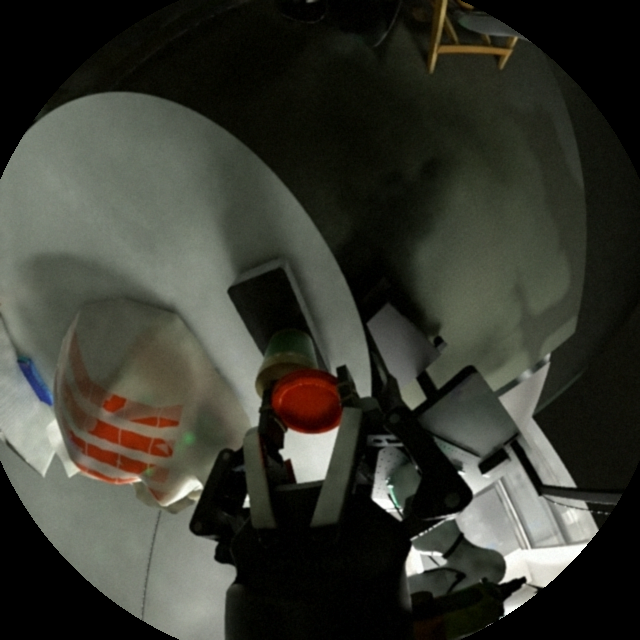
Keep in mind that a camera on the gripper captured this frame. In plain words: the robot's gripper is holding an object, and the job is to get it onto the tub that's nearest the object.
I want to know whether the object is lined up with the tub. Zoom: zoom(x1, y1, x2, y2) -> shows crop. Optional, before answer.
zoom(230, 280, 390, 440)
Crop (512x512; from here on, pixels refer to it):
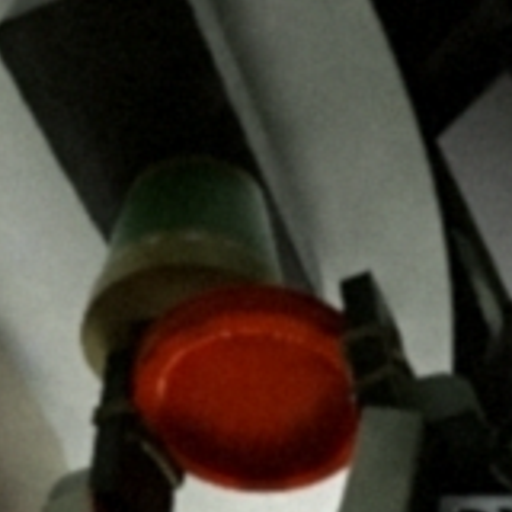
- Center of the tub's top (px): x=188, y=348
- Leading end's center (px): x=258, y=389
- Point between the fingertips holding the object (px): x=253, y=334
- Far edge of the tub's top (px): x=192, y=417
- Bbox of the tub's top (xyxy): [80, 265, 296, 416]
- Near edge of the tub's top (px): x=184, y=263
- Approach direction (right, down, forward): [-0.08, -0.48, 0.87]
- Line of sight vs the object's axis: 39.6°
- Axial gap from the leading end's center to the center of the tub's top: 9.8 mm
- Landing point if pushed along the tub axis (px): x=256, y=355
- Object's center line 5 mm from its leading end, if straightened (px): x=259, y=407
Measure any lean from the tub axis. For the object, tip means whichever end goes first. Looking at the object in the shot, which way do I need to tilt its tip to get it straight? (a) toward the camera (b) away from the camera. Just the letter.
a
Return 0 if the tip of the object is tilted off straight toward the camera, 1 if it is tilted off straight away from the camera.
1
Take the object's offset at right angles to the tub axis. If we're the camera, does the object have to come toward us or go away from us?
toward us
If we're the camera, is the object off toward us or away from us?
away from us
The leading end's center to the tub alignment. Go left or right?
Left
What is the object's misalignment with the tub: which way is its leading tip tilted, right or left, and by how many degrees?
Right, 6.3 degrees
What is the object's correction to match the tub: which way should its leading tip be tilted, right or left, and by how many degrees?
Left, 6.3 degrees
